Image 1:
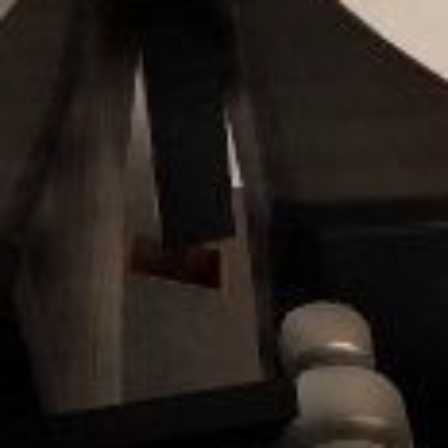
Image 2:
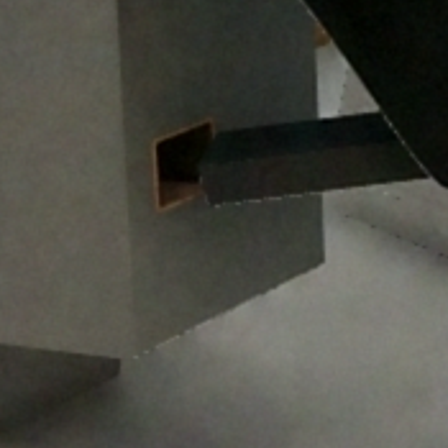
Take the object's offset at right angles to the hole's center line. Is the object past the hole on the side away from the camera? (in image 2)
No
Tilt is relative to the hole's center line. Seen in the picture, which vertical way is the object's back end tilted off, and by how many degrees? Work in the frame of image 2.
Up, 12°
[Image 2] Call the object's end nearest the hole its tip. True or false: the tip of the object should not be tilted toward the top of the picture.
False
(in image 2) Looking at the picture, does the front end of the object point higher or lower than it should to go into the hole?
lower
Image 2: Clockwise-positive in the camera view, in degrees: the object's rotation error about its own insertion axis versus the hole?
-13°
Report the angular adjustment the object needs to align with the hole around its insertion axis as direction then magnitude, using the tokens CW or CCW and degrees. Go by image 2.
CW 13
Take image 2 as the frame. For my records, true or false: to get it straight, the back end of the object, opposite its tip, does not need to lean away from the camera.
True
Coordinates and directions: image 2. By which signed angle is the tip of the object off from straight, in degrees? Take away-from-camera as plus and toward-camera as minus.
-12°
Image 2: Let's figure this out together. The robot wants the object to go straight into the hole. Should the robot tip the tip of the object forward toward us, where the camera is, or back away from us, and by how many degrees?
Back away from us, 12 degrees.
